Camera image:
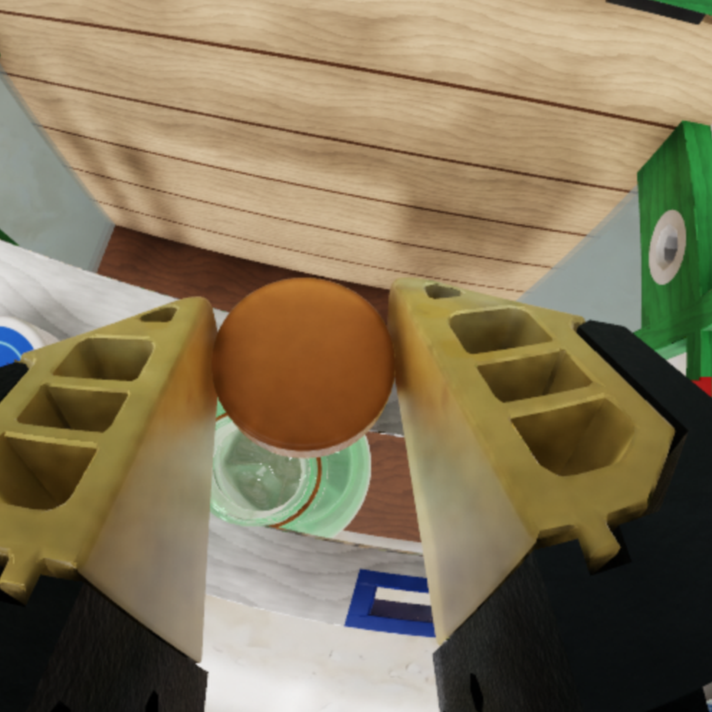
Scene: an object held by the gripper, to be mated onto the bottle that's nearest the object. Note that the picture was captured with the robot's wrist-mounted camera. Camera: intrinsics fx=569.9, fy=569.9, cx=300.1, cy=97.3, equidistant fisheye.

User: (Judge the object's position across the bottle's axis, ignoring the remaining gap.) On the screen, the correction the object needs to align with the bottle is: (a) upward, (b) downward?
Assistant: (b) downward
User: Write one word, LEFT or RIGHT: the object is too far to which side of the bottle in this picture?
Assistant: RIGHT
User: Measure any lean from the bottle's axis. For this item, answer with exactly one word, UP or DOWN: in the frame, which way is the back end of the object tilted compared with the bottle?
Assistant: UP
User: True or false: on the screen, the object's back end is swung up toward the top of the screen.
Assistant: True
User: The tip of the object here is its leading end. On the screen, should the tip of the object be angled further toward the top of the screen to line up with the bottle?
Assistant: Yes
